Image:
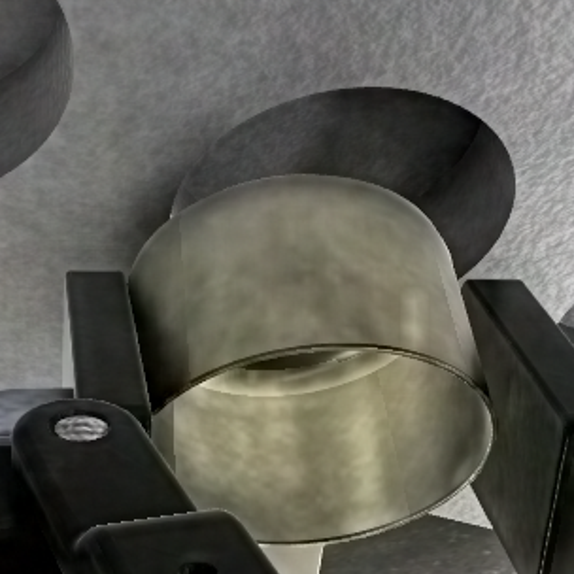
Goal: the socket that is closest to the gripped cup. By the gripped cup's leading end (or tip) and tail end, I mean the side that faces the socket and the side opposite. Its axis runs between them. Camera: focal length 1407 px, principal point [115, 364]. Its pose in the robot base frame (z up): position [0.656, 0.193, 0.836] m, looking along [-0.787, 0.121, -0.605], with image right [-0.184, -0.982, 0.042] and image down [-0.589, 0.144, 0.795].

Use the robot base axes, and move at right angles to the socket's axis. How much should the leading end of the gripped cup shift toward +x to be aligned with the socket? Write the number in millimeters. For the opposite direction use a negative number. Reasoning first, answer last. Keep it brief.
Move to the right ≈ 8.1 mm, along [0.04, -1.00, 0.00]
Move further from the camera ≈ -3.8 mm, along [-1.00, -0.04, 0.00]
x: 8.1 × 0.04 + -3.8 × -1.0 = 4.1 mm
Answer: +4.1

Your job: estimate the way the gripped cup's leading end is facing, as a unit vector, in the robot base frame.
[0.01, 0.00, -1.00]

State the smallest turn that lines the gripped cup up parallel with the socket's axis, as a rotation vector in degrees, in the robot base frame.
[0, 1, 0]

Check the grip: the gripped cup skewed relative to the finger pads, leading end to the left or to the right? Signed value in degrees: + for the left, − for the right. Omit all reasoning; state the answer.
+1

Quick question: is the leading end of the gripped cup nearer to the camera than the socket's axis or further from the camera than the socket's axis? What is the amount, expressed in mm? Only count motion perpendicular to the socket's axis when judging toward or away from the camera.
Further, 3.8 mm

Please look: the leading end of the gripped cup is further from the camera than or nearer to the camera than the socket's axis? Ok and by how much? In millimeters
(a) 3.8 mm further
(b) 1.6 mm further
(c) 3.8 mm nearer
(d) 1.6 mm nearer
a

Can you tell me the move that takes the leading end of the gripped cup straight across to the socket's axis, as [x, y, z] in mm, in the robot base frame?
[4.1, -7.9, 0.0]

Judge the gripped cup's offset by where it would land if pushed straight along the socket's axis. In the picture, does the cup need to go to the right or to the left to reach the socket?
It needs to go to the right.

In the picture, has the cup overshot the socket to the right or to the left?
It has overshot to the left.

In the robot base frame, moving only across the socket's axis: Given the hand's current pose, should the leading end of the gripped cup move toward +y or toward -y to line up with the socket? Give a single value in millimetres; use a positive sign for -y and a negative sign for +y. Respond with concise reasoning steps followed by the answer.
Move to the right ≈ 8.1 mm, along [0.04, -1.00, 0.00]
Move further from the camera ≈ -3.8 mm, along [-1.00, -0.04, 0.00]
y: 8.1 × -1.0 + -3.8 × -0.04 = -7.9 mm
Answer: +7.9
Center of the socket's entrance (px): [341, 217]
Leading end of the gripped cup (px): [282, 269]
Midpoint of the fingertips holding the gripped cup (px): [285, 345]
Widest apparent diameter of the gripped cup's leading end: 298 px
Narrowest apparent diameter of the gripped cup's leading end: 188 px
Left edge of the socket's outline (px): [172, 248]
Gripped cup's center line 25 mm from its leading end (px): [307, 438]
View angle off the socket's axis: 48 deg
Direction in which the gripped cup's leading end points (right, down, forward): [-0.04, -0.80, 0.59]
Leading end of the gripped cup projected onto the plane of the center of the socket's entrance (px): [279, 249]
